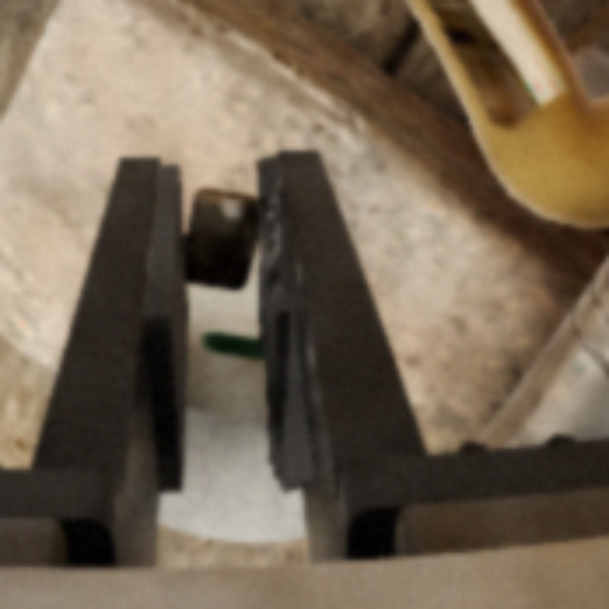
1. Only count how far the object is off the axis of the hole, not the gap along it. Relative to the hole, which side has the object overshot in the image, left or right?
Left
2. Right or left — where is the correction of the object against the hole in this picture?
Right
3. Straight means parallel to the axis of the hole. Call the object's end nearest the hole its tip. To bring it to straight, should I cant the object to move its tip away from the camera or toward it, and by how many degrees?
Tip toward the camera, 10.9°
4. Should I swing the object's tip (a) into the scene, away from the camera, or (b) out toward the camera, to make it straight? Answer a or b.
b
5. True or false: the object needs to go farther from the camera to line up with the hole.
True
